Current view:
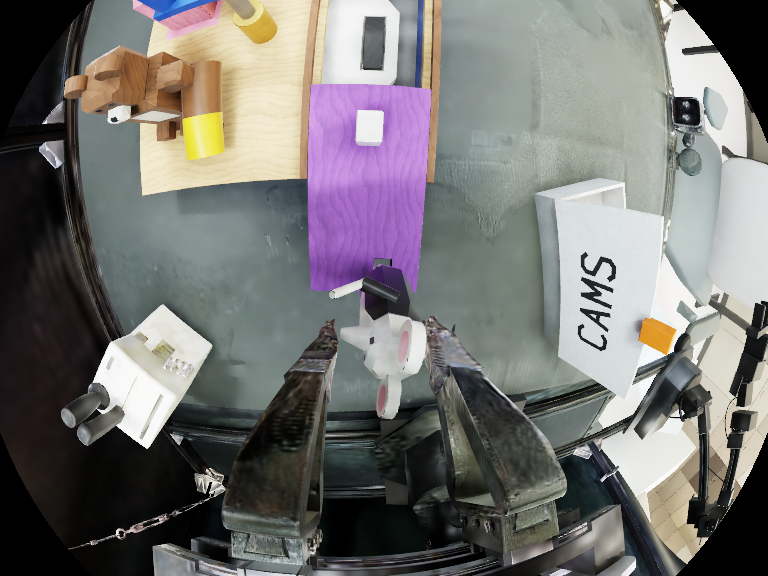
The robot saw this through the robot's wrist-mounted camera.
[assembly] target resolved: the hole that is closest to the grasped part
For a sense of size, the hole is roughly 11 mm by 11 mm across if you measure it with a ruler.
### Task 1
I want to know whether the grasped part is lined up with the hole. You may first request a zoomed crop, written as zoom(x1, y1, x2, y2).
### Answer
zoom(320, 230, 420, 330)
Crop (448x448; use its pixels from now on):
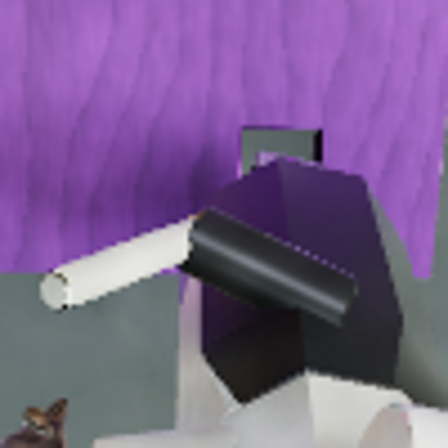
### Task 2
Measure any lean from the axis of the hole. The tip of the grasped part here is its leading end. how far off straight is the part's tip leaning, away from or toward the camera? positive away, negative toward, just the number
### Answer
-4°
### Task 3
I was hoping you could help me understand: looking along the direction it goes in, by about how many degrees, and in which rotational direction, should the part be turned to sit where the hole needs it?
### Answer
12° counterclockwise
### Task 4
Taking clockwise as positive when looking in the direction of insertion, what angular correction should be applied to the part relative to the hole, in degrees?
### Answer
-12°
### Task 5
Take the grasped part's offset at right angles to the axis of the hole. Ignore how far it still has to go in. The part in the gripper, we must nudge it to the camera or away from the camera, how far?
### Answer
Away from the camera, 1.5 mm.
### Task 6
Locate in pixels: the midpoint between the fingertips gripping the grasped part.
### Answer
[265, 407]
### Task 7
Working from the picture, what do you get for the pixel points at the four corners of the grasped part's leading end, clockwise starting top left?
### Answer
[261, 146], [317, 159], [301, 210], [246, 198]
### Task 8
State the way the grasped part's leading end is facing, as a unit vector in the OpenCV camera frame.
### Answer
[-0.06, -0.47, 0.88]
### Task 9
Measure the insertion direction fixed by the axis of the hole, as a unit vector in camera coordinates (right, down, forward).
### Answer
[-0.07, -0.41, 0.91]
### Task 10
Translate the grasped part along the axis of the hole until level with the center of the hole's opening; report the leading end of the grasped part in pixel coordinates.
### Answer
[277, 157]
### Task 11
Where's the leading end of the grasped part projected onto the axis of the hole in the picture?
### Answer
[283, 188]
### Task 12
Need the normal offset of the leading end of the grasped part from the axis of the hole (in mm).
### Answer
1.5
